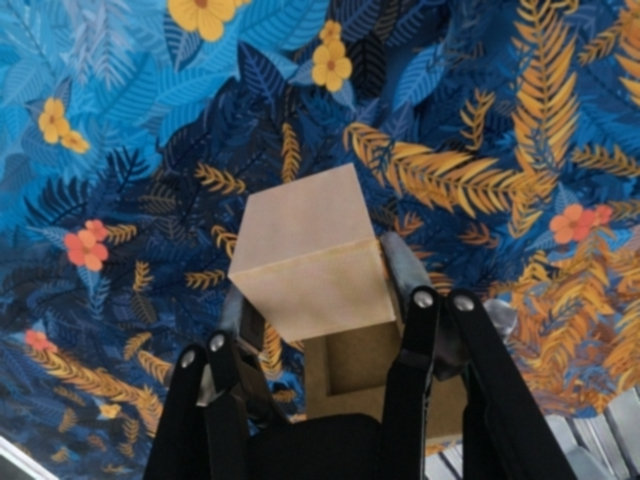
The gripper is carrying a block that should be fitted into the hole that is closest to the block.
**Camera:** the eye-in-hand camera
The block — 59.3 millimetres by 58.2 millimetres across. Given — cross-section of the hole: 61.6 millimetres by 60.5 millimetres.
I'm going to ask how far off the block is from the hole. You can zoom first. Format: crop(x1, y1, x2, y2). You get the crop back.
crop(220, 190, 490, 460)
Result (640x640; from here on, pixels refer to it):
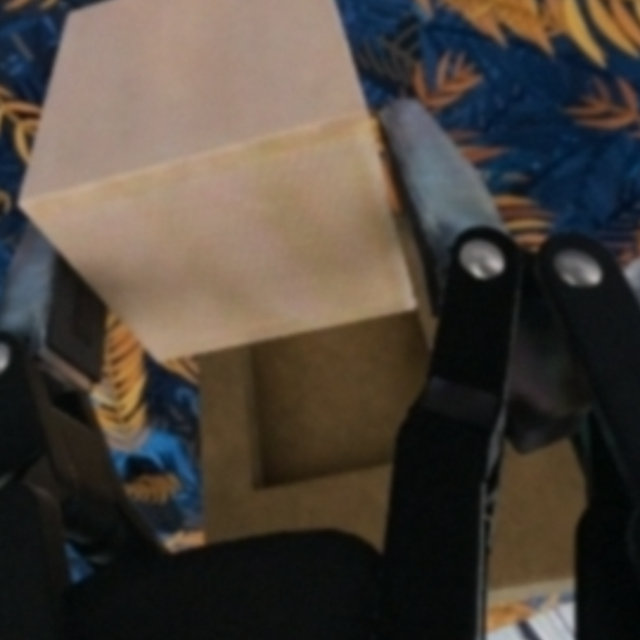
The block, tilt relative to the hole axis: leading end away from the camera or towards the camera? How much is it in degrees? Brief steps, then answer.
If it were straight, the block would be seen about 38° from end-on
It's seen about 39° from end-on
Its back end leans 39 - 38 = 1° away from the camera, so its leading end points towards the camera
Final answer: Towards, 1°
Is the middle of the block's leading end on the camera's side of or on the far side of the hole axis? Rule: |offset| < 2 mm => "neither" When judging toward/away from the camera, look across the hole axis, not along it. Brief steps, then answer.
Leading end at (270, 231), hole at (335, 368)
Gap along the axis ≈ 69.6 mm
Pushed straight in, it lands at (326, 353)
Its miss has a component of 17.8 px away from the camera
Scale that way ≈ 3.0 px/mm
Offset = 17.8 / 3.0 = 5.9 mm
Final answer: Far side
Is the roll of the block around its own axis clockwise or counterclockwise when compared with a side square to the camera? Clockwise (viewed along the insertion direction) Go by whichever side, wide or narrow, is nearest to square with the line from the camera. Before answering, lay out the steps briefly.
Across its leading end, its midline runs from (161, 256) to (386, 203)
Square to the camera, that would run from (164, 281) to (375, 180)
So it's rolled about 15° clockwise
Final answer: Clockwise
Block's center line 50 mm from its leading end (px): (202, 88)
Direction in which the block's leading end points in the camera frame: [0.31, 0.69, 0.65]
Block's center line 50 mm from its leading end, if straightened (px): (204, 89)
